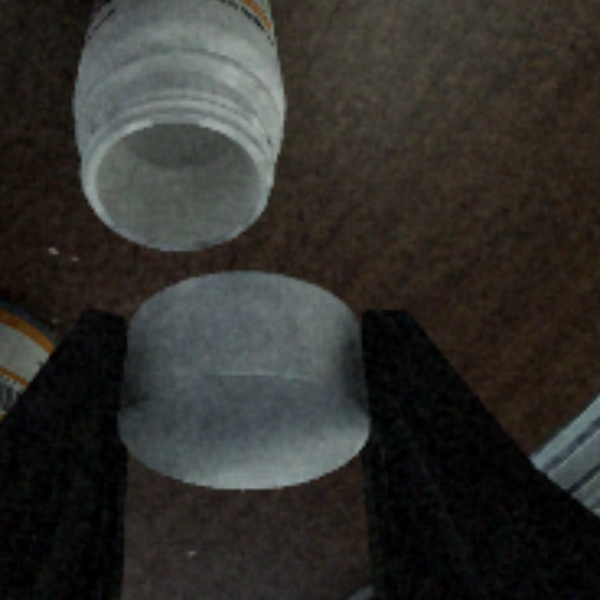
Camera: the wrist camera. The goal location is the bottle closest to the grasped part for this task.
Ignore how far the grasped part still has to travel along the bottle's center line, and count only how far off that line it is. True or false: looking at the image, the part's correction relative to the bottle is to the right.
False

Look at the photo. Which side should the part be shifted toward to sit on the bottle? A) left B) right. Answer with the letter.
A

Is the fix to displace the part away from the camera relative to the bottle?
No

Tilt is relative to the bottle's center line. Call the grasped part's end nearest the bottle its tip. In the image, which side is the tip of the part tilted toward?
Right

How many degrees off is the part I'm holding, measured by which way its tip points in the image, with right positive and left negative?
3°

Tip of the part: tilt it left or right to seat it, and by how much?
Left by 3°
